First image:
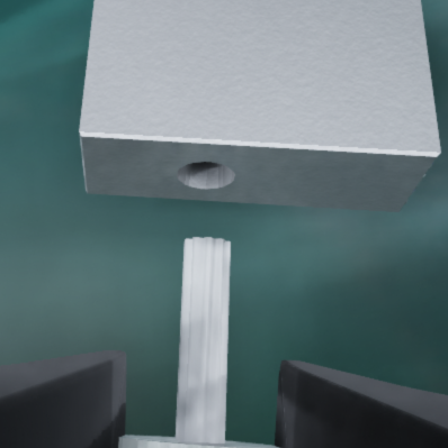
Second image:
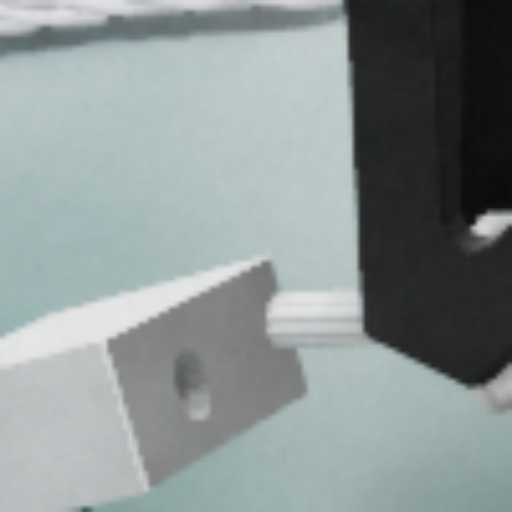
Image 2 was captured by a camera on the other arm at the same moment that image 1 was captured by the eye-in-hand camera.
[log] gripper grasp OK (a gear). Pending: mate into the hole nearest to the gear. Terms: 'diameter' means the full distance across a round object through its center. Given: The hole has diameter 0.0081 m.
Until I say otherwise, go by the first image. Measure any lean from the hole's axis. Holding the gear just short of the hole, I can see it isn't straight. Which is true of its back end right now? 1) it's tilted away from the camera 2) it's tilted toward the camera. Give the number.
1
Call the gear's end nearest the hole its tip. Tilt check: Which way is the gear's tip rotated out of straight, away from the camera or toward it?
The tip is rotated 12° toward the camera.
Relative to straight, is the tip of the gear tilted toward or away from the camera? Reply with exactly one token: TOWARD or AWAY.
TOWARD
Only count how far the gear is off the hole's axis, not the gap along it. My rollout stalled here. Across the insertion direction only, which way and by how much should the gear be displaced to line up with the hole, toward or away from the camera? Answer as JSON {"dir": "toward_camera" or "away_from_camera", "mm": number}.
{"dir": "away_from_camera", "mm": 4.5}
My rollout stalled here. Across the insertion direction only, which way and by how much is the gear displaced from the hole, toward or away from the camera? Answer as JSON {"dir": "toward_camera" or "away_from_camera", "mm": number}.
{"dir": "toward_camera", "mm": 4.5}
